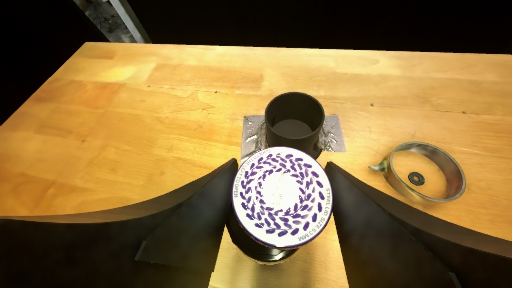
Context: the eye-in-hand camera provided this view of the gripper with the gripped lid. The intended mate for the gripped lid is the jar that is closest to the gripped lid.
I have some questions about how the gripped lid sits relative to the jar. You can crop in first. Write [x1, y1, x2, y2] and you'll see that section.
[200, 88, 400, 288]
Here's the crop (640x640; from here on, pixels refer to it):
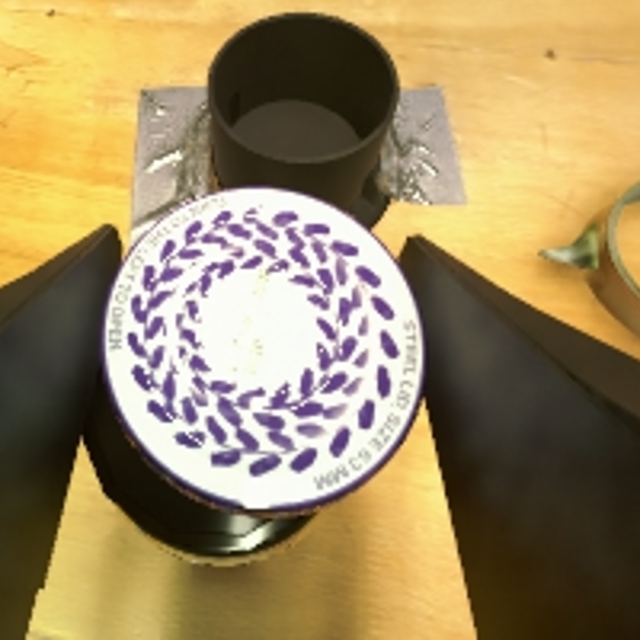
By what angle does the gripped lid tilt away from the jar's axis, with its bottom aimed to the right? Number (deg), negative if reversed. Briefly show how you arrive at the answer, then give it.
Bottom at (257, 337)
10 mm back along its center line: (258, 324)
If it were straight, that would be at (258, 326)
The difference has a component of 0.4 px to the right
At about 5.05 px/mm, that's 0.4 / 5.05 = 0.1 mm
Its tail end leans asin(0.1 / 10) = 1° that way, so its bottom points to the left
=> -1
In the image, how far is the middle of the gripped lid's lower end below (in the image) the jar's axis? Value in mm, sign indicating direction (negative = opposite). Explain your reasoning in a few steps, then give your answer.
Bottom at (257, 337), jar at (210, 387)
Gap along the axis ≈ 6.0 mm
Pushed straight on, it lands at (256, 343)
Its miss has a component of 43.2 px toward the top of the picture
Scale that way ≈ 4.69 px/mm
Offset = 43.2 / 4.69 = 9.2 mm
=> -9.2
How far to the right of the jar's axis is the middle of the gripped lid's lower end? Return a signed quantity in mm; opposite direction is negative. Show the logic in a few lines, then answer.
Bottom at (257, 337), jar at (210, 387)
Gap along the axis ≈ 6.0 mm
Pushed straight on, it lands at (256, 343)
Its miss has a component of 48.0 px to the right
Scale that way ≈ 4.53 px/mm
Offset = 48.0 / 4.53 = 10.6 mm
=> 10.6
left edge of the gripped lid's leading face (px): (104, 340)
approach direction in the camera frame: [0.10, 0.47, 0.88]
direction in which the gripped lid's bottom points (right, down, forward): [0.10, 0.50, 0.86]
